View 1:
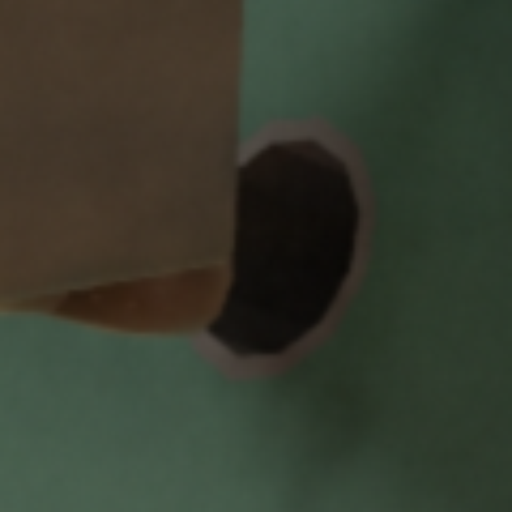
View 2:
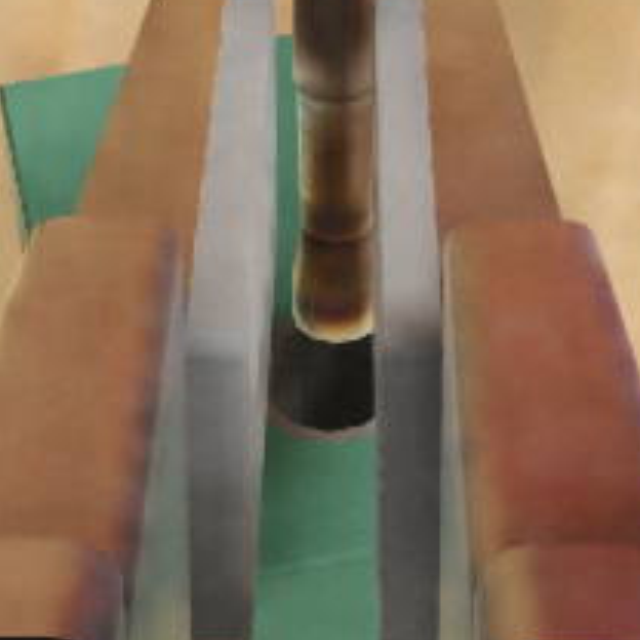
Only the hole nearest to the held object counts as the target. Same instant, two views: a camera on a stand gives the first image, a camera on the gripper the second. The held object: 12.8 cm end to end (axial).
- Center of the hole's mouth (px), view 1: [275, 247]
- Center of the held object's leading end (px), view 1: [186, 265]
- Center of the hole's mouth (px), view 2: [330, 375]
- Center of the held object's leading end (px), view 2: [336, 314]
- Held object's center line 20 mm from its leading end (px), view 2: [337, 65]
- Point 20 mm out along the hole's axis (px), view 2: [325, 177]
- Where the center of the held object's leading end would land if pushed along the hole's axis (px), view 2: [337, 351]
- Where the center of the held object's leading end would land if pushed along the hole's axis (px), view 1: [253, 291]

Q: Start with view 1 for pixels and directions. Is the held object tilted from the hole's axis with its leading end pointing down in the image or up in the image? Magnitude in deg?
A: Up, 13.1°

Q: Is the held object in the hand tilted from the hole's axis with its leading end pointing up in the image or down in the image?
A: Up

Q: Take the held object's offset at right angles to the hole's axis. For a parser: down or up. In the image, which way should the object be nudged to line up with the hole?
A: up

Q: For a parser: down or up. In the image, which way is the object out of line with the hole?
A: down

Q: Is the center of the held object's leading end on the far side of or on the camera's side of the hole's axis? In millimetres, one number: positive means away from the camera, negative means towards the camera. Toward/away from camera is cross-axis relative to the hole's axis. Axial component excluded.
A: 0

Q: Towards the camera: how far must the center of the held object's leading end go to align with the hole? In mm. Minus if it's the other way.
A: 0

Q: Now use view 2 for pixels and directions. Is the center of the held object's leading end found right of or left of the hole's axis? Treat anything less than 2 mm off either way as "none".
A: none
